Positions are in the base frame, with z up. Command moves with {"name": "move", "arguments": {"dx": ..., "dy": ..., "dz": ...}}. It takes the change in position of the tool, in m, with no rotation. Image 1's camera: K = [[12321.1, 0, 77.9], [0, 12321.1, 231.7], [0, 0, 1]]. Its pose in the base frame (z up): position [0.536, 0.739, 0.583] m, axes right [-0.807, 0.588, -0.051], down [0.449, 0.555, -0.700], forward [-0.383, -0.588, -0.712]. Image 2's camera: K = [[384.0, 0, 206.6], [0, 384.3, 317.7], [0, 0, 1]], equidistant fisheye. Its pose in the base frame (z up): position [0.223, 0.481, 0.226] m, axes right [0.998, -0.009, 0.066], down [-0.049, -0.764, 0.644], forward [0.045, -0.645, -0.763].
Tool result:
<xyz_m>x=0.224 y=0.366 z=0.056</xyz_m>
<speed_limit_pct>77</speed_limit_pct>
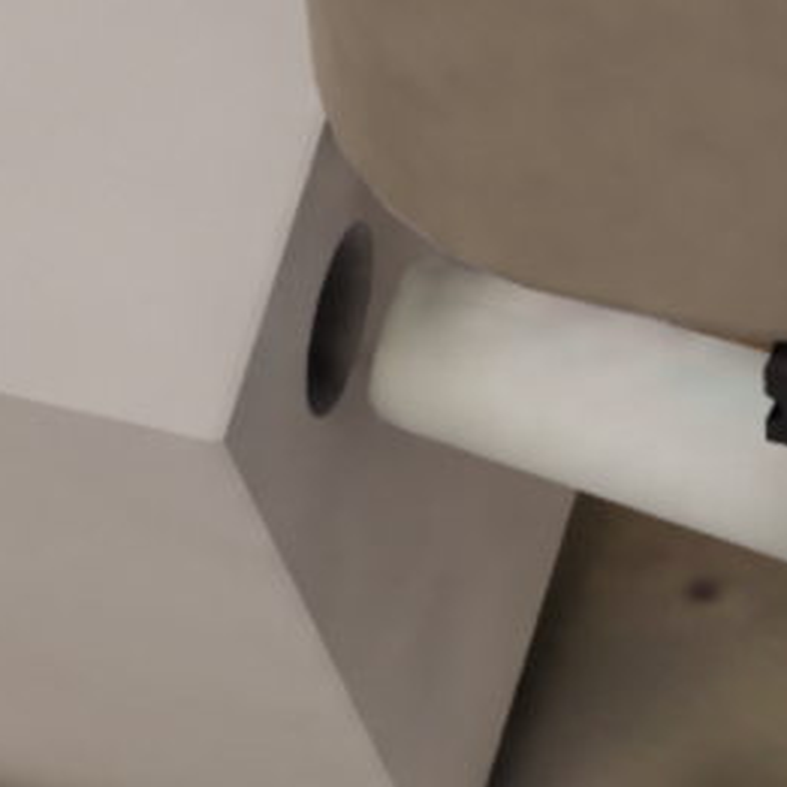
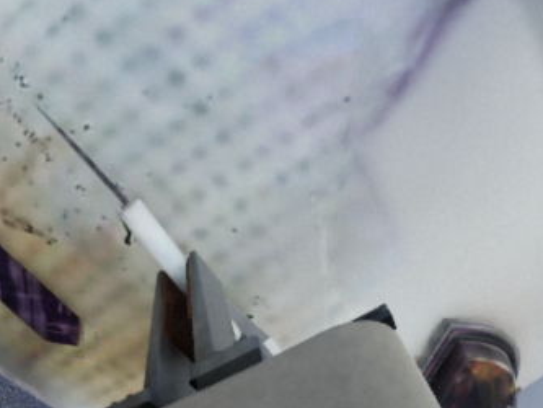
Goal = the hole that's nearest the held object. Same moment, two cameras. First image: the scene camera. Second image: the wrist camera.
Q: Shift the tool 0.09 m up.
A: {"name": "move", "arguments": {"dx": 0.000, "dy": 0.000, "dz": 0.090}}
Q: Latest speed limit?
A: 77%
